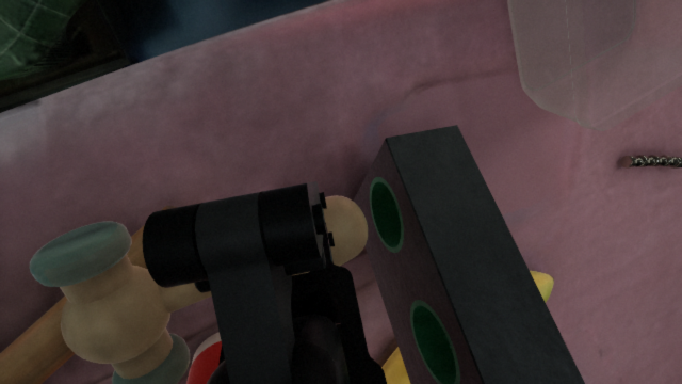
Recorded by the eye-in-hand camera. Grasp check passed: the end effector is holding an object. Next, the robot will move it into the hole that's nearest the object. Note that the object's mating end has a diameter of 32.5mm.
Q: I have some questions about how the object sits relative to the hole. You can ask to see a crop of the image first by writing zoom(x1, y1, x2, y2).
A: zoom(70, 4, 450, 384)
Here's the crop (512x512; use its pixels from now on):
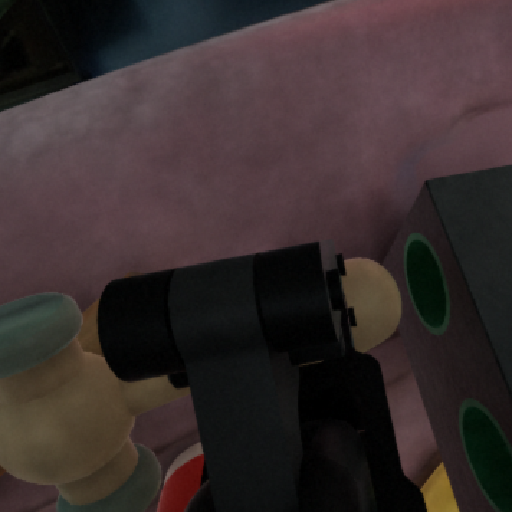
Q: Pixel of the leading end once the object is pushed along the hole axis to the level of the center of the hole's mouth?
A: [424, 282]
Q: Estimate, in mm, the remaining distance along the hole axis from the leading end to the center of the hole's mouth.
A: 12.5 mm
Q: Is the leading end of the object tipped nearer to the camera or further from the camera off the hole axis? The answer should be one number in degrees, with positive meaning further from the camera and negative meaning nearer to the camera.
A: 2
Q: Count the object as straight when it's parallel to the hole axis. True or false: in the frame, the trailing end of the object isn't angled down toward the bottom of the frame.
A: False
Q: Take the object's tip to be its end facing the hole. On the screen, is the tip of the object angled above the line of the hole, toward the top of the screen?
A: Yes
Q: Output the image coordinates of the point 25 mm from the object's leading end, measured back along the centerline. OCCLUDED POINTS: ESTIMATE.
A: [330, 313]
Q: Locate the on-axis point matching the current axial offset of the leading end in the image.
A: [393, 291]
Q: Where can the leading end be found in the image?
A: [393, 289]
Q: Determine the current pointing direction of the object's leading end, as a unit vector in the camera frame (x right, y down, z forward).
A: [0.90, -0.32, 0.31]
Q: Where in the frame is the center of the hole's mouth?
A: [424, 283]
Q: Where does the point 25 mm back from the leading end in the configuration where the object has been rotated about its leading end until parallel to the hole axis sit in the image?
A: [328, 305]
